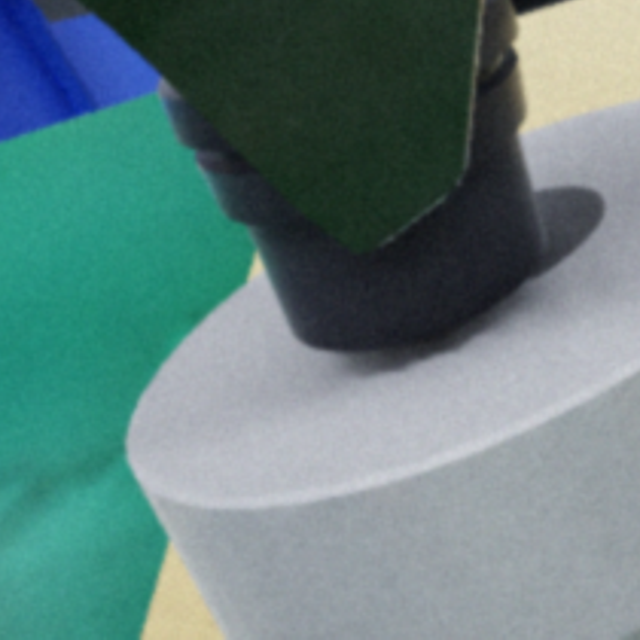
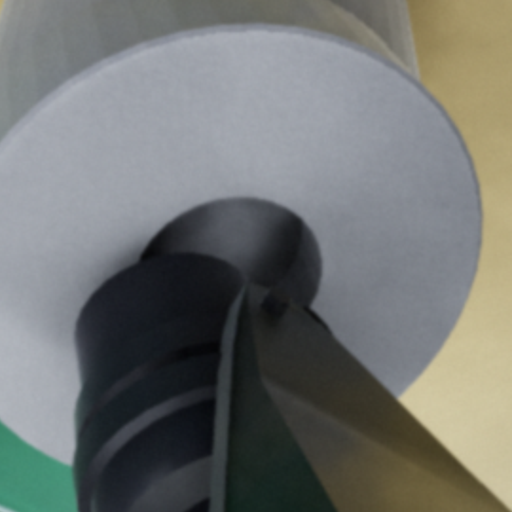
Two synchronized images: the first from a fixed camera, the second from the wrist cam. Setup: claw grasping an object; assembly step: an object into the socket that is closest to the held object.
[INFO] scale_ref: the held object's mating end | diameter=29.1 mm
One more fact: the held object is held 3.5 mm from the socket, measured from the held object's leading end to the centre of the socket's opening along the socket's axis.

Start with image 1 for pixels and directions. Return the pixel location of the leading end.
(418, 275)

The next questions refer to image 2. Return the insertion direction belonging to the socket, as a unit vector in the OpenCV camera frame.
[-0.22, -0.42, 0.88]

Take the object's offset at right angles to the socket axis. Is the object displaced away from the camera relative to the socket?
Yes

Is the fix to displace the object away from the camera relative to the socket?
No

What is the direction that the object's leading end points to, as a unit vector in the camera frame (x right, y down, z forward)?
[-0.27, -0.52, 0.81]

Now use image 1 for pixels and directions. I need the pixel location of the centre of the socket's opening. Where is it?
(483, 250)

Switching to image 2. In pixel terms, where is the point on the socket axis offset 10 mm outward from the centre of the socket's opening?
(243, 320)

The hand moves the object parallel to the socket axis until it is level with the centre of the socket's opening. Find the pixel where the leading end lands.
(163, 311)

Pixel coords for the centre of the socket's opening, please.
(228, 281)

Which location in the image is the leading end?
(167, 325)

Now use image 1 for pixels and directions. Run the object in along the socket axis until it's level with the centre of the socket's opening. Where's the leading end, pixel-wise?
(431, 303)

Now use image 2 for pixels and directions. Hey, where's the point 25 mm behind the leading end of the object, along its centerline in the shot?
(207, 457)

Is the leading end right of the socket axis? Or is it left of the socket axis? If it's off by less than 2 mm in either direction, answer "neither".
left

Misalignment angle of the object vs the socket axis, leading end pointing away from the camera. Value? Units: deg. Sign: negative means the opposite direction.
-8

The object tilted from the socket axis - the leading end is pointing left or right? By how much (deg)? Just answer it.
left, 1°

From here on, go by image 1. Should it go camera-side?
No.

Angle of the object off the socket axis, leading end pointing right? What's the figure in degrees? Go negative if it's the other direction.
-6

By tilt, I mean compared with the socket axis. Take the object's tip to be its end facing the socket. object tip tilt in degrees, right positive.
-6
